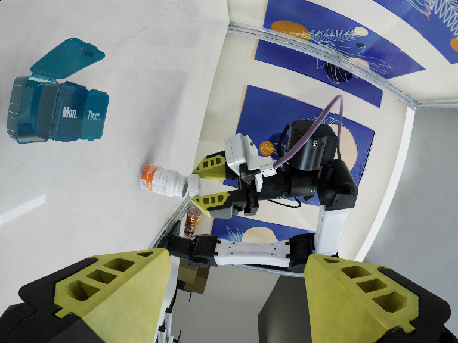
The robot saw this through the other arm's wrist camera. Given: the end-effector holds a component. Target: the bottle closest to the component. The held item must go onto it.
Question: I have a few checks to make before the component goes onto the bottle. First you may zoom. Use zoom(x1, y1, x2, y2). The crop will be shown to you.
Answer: zoom(150, 120, 250, 220)
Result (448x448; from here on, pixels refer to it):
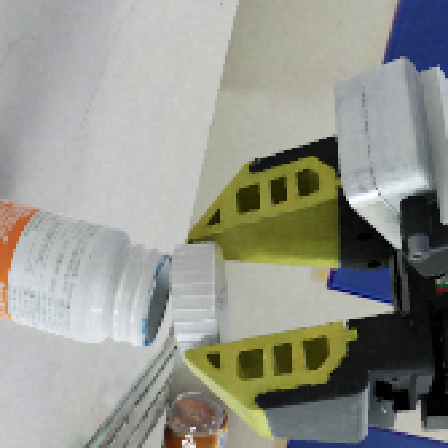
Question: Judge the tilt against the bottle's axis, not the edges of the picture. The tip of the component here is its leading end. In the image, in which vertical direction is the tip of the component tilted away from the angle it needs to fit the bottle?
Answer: Down
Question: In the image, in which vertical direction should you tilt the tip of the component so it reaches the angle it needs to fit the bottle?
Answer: Up
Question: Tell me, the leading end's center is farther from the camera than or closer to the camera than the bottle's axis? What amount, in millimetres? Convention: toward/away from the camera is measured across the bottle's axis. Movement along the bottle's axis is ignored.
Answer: Can't tell exactly from this view: probably between 6.0 mm closer and 15.0 mm farther. I'd look again from closer, or from another side.
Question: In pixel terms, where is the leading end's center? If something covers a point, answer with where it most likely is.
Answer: (181, 302)
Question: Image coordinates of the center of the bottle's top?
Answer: (159, 300)
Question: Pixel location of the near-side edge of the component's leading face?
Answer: (170, 299)
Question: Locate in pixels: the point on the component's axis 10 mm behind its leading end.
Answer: (208, 300)
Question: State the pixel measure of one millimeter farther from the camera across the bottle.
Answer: 0.5
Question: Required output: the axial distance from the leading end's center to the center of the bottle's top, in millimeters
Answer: 8.1
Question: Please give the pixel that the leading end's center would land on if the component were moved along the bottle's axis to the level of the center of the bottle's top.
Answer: (160, 297)
